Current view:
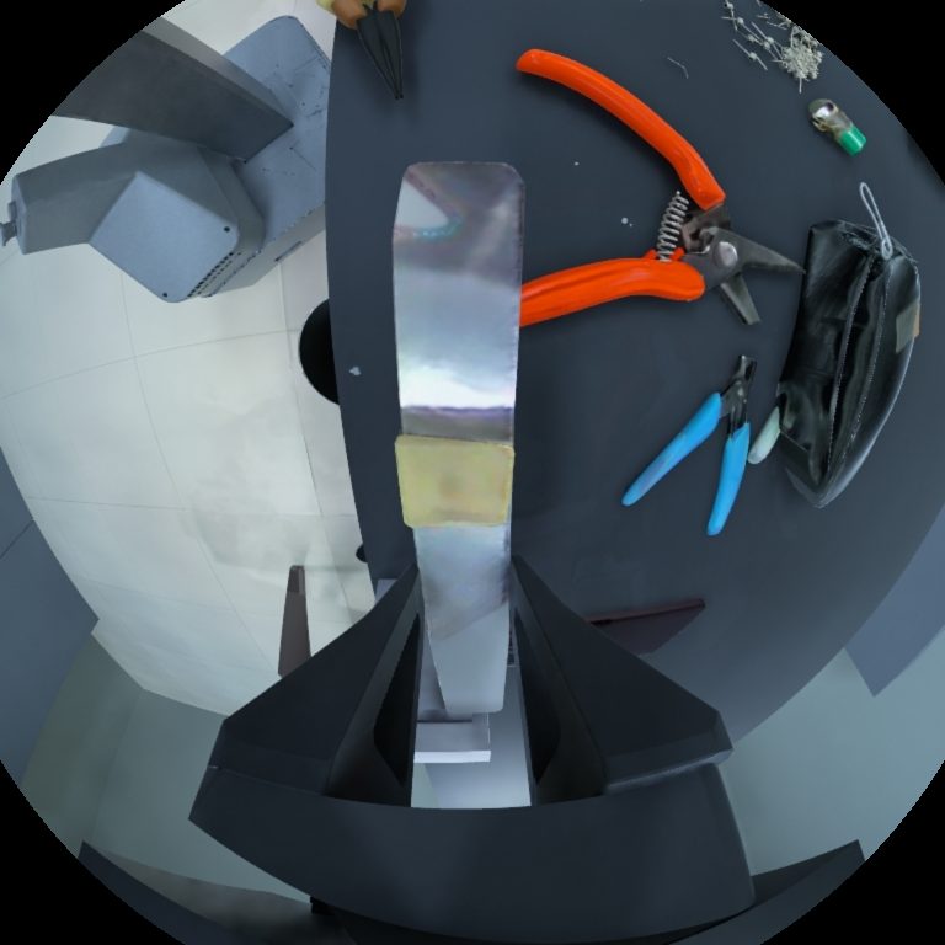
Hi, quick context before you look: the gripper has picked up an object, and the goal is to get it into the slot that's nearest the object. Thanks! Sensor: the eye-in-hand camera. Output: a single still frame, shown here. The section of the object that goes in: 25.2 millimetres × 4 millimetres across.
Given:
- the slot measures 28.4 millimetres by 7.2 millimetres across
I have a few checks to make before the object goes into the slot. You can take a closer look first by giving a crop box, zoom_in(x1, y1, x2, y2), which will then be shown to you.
zoom_in(360, 510, 600, 750)
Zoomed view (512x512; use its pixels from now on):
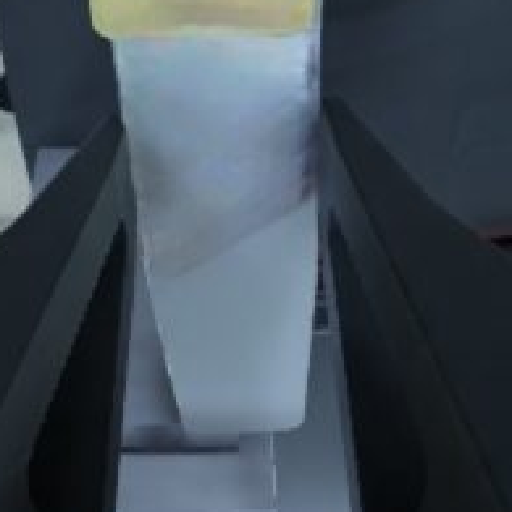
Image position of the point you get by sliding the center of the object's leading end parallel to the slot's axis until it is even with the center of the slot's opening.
[240, 430]
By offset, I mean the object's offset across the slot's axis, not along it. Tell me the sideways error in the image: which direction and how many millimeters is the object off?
Right, 14.8 mm
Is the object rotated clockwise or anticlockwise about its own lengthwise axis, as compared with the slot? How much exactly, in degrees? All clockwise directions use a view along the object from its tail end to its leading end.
Clockwise, 1 degree
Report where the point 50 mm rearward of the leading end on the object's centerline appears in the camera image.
[234, 295]
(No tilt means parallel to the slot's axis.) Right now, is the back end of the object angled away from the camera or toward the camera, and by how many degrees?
Away from the camera, 4 degrees
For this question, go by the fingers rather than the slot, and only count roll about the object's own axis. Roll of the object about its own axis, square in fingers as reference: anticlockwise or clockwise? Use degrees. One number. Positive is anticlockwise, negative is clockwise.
0
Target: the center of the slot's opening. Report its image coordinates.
[171, 439]
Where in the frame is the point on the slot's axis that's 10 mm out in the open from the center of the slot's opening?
[167, 421]
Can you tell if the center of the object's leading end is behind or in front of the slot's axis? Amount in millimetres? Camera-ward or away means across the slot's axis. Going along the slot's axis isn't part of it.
Behind, 0.5 mm
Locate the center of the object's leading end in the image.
[240, 426]
